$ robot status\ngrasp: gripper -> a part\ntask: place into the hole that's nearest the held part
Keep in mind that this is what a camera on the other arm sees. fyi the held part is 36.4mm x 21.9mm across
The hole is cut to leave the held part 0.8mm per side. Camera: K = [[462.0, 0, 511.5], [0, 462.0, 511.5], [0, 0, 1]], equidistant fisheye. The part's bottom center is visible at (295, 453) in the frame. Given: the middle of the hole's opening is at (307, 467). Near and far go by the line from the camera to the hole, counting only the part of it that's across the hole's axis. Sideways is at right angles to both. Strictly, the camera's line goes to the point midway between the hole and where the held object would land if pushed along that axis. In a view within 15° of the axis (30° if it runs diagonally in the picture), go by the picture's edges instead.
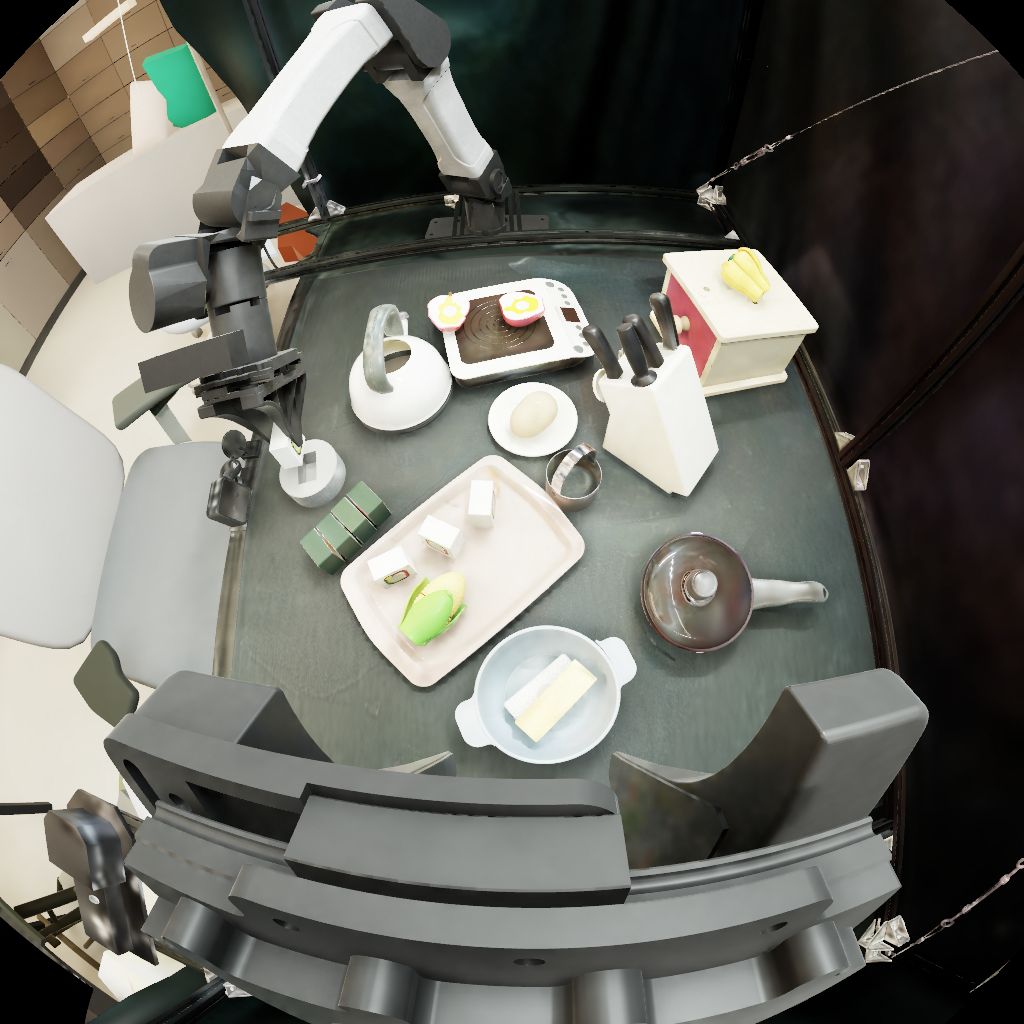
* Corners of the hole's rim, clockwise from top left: (298, 455), (316, 450), (316, 479), (298, 484)
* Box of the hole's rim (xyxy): [298, 450, 316, 484]
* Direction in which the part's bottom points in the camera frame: [0.05, 0.44, 0.90]
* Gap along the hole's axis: 31 mm
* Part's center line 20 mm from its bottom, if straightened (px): (286, 444)
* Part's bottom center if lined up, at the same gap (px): (295, 453)
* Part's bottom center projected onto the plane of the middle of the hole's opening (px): (307, 466)

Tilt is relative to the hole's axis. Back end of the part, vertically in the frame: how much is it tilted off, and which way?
3°, up

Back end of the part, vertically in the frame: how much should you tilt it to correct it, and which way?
3°, down

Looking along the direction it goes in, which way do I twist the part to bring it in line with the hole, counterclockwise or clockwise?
Twist it 4° counterclockwise.

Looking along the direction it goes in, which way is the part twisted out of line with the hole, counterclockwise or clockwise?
It's twisted 4° clockwise out of line.

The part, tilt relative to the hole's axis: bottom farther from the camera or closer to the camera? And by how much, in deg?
3° closer
